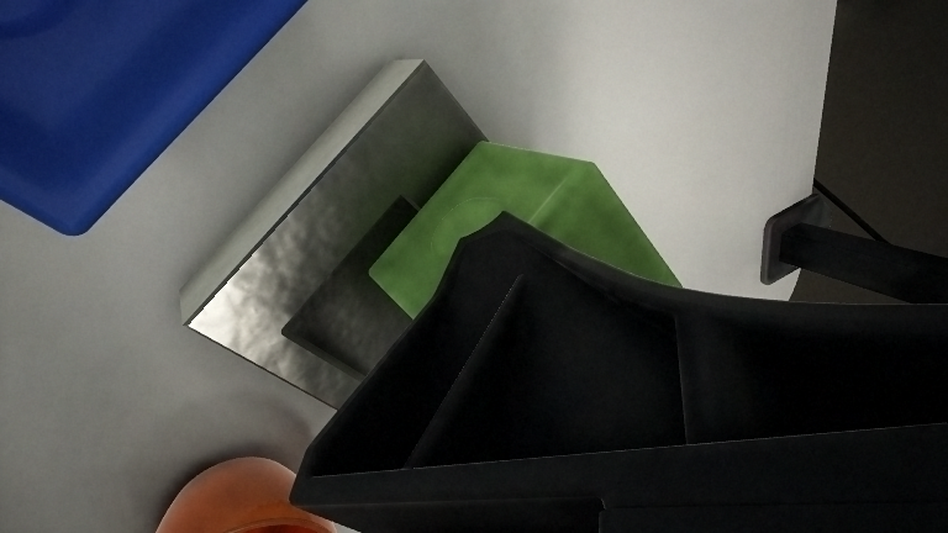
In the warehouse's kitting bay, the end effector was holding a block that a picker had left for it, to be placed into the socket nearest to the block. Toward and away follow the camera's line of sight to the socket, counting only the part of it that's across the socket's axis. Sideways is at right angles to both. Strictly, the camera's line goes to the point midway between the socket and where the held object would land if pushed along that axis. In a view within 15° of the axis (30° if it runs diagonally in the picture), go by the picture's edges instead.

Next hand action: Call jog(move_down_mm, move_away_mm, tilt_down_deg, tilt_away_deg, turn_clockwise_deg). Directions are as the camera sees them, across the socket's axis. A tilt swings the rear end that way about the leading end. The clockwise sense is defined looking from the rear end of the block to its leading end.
jog(28.9, -7.3, 0, 2, 1)

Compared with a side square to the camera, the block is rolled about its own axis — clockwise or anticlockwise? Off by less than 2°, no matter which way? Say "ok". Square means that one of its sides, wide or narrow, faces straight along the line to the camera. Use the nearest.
clockwise

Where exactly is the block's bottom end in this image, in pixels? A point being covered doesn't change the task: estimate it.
(476, 254)

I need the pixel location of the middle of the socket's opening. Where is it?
(404, 308)

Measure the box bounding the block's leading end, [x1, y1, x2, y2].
[365, 136, 568, 356]

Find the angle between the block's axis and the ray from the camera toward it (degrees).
34

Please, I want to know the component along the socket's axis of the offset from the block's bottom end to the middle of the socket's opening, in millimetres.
4

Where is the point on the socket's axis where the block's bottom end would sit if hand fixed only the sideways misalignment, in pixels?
(409, 313)

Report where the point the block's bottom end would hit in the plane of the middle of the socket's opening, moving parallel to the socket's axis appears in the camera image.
(470, 250)
